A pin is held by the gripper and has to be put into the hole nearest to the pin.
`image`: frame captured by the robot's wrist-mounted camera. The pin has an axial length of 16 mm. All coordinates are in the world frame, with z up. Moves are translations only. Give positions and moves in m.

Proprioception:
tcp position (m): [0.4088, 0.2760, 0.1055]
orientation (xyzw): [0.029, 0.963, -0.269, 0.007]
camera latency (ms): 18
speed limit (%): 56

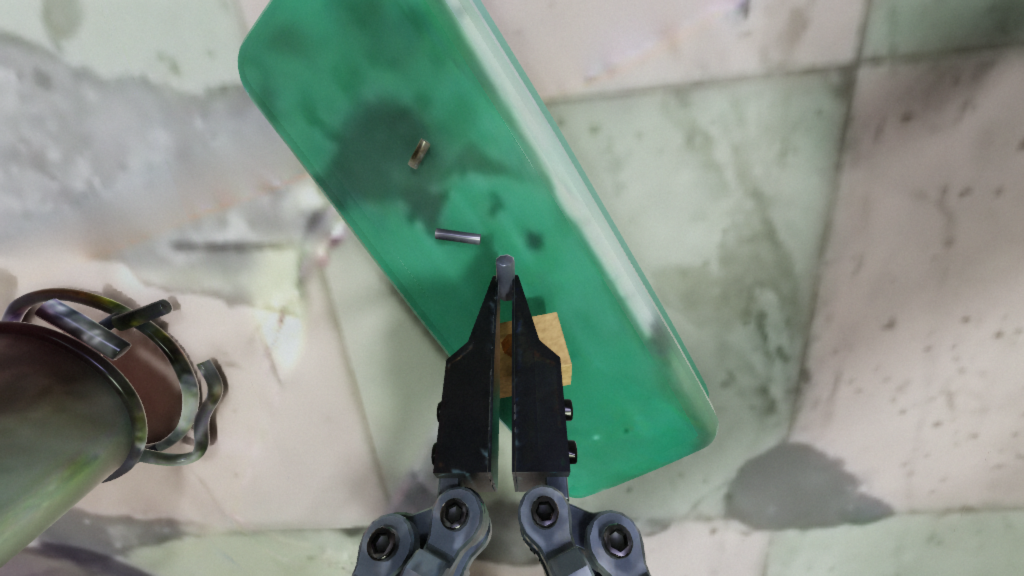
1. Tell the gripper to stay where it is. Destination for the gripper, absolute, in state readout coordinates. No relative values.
[0.4088, 0.2760, 0.1055]
